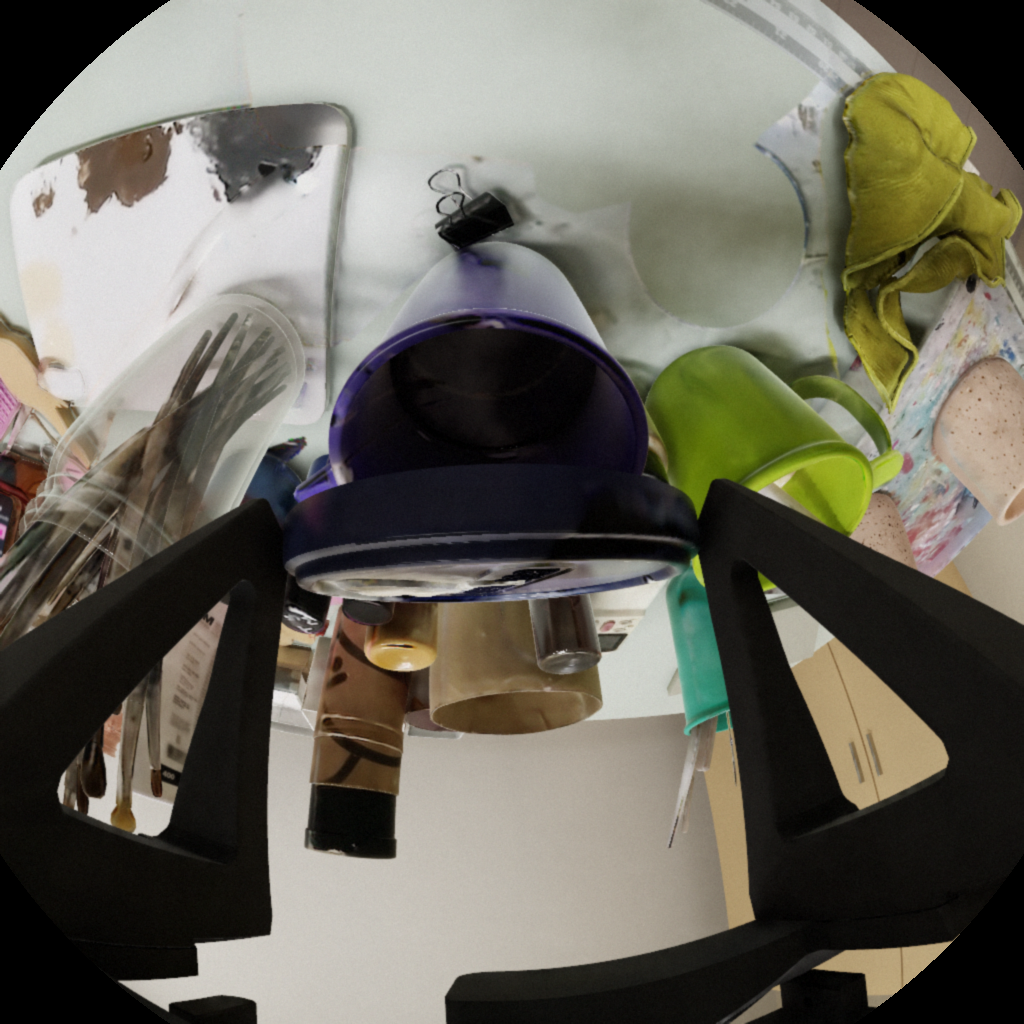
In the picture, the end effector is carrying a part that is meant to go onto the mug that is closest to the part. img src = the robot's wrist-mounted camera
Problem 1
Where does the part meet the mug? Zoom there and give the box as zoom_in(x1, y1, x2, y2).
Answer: zoom_in(190, 240, 800, 850)
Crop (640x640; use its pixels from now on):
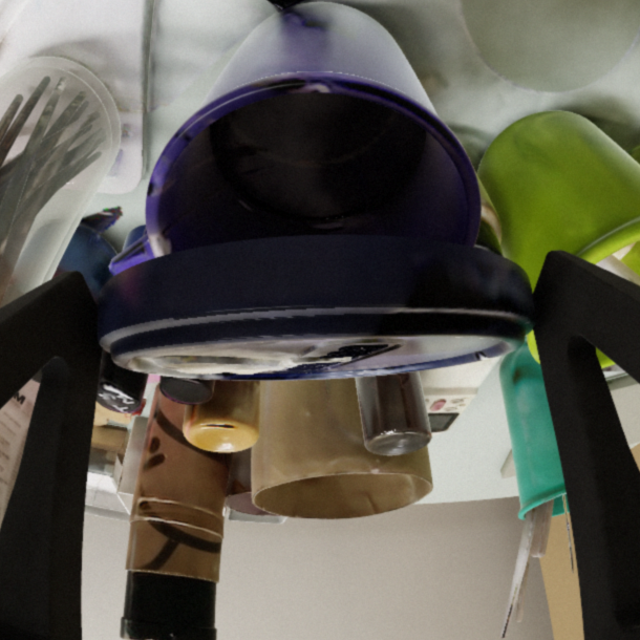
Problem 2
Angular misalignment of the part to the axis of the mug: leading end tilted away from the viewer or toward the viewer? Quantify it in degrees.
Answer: 28° toward
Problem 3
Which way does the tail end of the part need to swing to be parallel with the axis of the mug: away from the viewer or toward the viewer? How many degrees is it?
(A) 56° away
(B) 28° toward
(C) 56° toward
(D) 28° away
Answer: B
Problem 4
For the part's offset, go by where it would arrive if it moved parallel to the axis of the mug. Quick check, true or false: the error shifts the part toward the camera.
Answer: True
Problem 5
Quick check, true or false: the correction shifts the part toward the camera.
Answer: False
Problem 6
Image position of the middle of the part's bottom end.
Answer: (317, 313)
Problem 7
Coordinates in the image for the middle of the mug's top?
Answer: (314, 242)
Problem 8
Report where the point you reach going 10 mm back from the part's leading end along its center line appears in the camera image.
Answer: (320, 360)
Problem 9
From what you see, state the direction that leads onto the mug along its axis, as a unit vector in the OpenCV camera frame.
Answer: [-0.06, -0.73, 0.68]
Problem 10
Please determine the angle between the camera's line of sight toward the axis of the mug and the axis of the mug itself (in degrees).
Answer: 41
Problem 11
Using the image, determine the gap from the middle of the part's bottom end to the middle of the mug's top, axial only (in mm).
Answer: 24
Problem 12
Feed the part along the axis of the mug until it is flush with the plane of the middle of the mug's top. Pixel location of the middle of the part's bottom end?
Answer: (315, 239)
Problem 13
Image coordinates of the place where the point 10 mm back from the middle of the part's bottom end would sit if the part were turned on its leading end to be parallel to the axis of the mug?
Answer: (319, 352)
